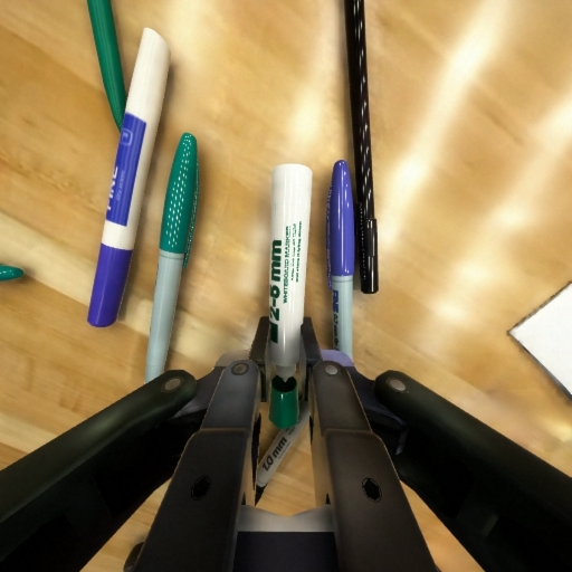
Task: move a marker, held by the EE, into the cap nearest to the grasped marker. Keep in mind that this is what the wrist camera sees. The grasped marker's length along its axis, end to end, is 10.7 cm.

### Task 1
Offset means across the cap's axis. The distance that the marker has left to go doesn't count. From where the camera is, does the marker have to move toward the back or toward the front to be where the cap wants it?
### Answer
back

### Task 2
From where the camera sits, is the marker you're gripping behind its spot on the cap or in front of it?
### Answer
In front

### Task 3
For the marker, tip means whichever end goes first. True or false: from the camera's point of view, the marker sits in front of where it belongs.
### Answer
True
